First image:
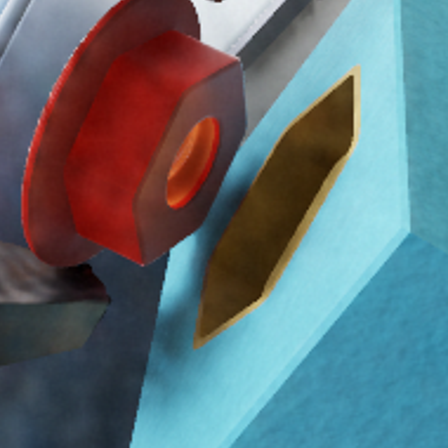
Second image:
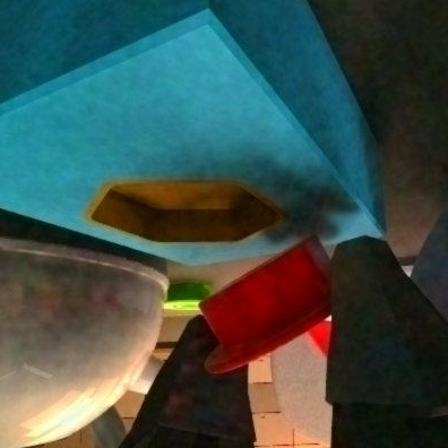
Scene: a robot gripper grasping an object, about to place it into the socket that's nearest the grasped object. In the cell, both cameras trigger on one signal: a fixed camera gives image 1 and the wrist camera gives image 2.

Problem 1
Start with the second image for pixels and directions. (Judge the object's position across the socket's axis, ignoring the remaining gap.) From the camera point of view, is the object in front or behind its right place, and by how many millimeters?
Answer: Behind, 6.3 mm
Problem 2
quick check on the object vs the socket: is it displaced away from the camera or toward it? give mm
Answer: away from the camera, 6.3 mm
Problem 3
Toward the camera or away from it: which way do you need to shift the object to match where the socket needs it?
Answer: Toward
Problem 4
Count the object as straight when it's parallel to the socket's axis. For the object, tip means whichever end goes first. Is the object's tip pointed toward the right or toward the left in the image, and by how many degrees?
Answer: Toward the left, 31°
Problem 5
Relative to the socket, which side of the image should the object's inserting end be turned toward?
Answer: Right
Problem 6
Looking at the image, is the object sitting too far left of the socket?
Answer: No
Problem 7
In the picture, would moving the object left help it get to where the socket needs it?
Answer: Yes
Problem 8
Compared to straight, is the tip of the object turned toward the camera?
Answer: Yes
